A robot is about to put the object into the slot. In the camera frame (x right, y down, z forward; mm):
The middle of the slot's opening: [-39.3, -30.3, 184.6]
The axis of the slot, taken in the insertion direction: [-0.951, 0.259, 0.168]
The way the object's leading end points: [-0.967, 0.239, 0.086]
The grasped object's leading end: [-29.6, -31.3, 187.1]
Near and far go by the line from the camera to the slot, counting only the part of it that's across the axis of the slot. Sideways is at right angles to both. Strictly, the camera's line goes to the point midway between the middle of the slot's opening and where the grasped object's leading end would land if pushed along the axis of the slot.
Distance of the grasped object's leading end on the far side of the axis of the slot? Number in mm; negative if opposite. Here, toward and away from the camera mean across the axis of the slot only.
3.6

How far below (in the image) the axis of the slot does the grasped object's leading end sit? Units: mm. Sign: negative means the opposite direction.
2.5

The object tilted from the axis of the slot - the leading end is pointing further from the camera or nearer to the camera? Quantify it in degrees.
4 deg nearer

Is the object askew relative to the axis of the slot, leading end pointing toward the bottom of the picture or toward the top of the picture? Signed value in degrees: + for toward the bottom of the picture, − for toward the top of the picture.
-2
